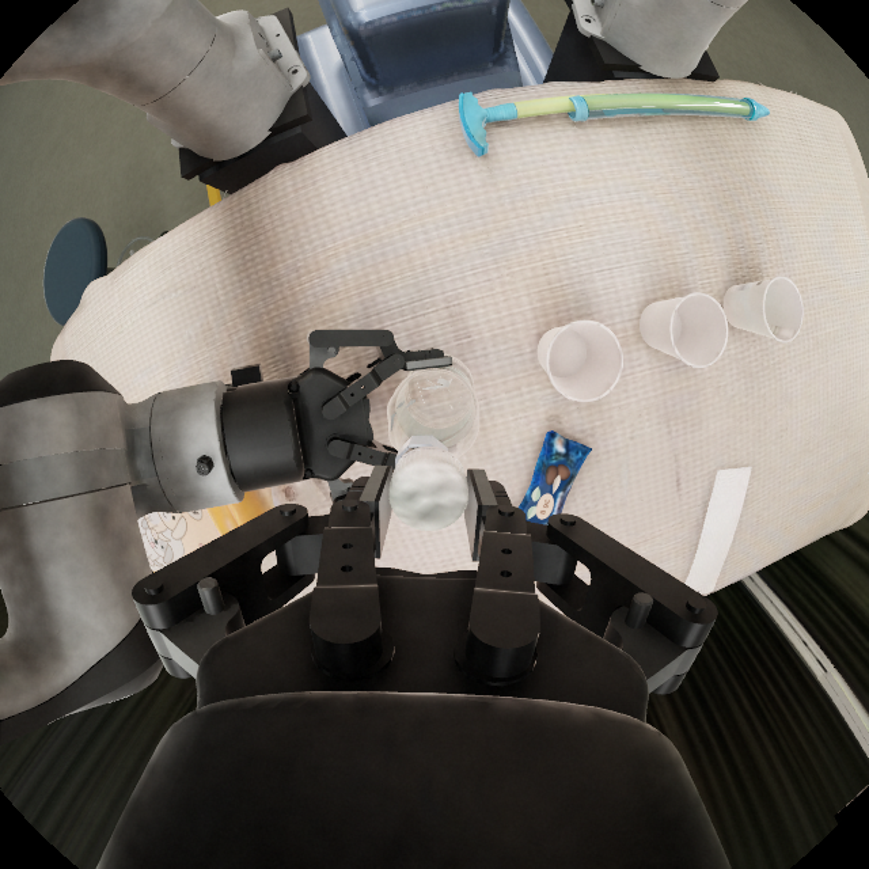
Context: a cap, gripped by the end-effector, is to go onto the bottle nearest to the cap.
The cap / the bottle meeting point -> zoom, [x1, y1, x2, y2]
[360, 400, 500, 540]
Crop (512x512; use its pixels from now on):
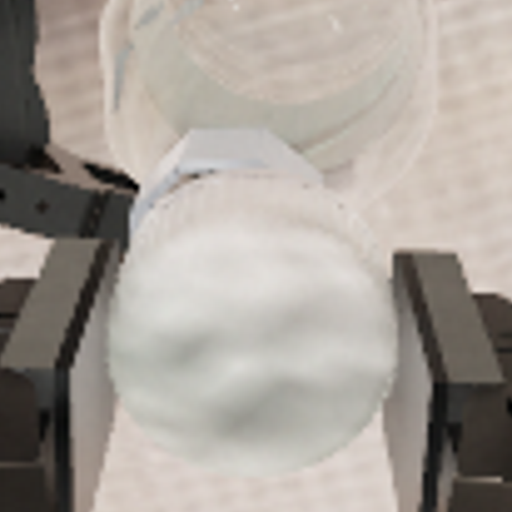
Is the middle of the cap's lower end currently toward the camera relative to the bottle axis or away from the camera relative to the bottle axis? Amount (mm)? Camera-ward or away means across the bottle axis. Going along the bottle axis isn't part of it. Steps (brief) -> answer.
Leading end at [253, 294], bottle at [225, 249]
Gap along the axis ≈ 16.8 mm
Pushed straight on, it lands at [263, 240]
Its miss has a component of 16.4 px toward the camera
Scale that way ≈ 7.19 px/mm
Offset = 16.4 / 7.19 = 2.3 mm
So: 2.3 mm toward
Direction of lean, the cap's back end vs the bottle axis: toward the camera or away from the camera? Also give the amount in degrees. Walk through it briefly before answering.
If it were straight, the cap would be seen about 25° from end-on
It's seen about 23° from end-on
Its back end leans 25 - 23 = 2° toward the camera, so its leading end points away from the camera
So: 2° toward
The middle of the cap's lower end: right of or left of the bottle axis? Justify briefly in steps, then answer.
Leading end at [253, 294], bottle at [225, 249]
Gap along the axis ≈ 16.8 mm
Pushed straight on, it lands at [263, 240]
Its miss has a component of 35.7 px right
Scale that way ≈ 7.81 px/mm
Offset = 35.7 / 7.81 = 4.6 mm
So: Right
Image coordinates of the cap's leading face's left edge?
[122, 268]
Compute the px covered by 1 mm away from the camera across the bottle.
7.2
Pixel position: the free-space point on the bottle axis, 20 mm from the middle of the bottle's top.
[209, 315]
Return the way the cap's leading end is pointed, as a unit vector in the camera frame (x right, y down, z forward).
[0.00, -0.27, 0.96]
